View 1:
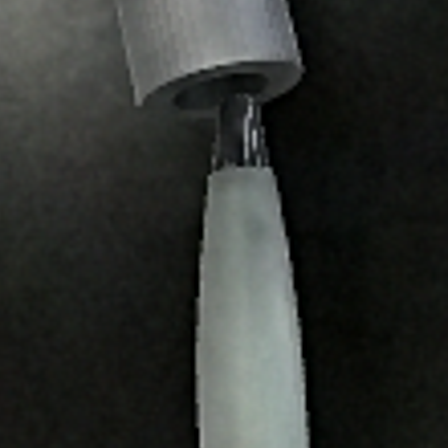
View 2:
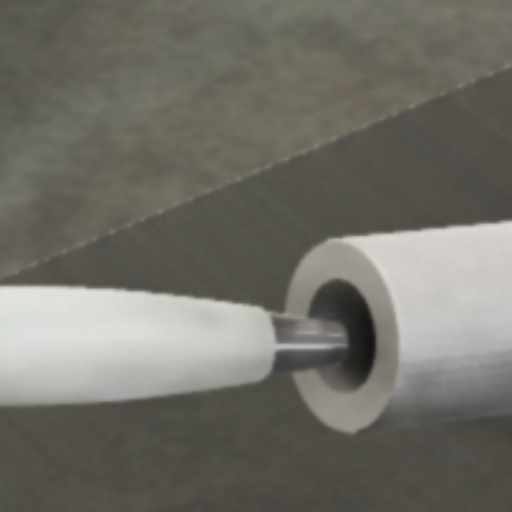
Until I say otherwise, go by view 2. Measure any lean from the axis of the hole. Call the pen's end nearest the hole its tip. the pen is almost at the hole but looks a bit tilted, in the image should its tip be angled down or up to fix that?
its tip should be angled up.
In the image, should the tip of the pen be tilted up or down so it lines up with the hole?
up
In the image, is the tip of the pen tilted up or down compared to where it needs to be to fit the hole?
down
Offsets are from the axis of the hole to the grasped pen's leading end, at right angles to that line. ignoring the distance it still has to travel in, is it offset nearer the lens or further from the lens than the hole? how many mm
nearer the lens, 1 mm
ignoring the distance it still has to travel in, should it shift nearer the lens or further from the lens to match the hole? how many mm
further from the lens, 1 mm
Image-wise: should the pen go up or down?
Up
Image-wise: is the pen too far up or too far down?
Too far down
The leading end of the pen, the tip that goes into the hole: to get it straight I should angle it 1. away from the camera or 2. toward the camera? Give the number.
1
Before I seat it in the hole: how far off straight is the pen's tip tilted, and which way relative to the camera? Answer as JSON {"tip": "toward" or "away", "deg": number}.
{"tip": "toward", "deg": 9}
